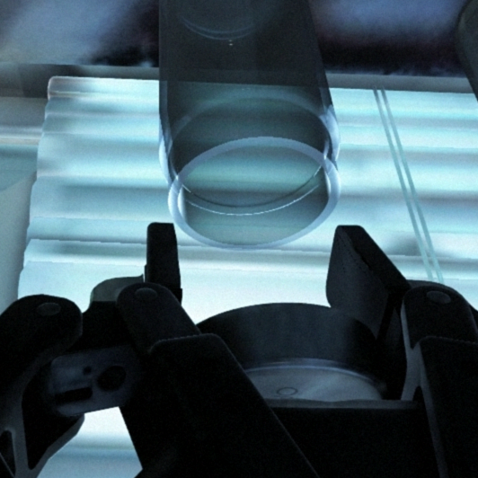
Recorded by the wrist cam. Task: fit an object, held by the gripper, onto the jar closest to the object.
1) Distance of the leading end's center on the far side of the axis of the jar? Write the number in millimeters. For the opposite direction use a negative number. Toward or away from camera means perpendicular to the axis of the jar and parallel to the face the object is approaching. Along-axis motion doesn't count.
19.1

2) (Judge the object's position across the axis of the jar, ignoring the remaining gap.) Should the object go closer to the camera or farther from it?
Closer

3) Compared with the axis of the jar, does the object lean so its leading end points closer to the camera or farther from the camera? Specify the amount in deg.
closer, 1°

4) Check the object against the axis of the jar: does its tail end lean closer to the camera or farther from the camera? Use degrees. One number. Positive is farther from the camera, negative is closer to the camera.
1

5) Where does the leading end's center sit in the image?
(271, 353)

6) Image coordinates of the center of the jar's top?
(253, 200)

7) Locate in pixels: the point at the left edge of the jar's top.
(168, 210)

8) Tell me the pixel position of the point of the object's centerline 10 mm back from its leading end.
(276, 395)

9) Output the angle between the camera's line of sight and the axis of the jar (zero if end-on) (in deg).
49°

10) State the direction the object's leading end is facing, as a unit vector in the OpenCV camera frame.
[0.01, -0.82, 0.58]

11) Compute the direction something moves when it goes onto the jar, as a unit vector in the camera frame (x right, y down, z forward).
[0.02, -0.81, 0.59]

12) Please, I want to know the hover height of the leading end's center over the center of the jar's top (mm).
29.0 mm

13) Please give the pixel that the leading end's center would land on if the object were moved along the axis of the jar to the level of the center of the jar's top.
(259, 250)

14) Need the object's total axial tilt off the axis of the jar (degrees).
1°
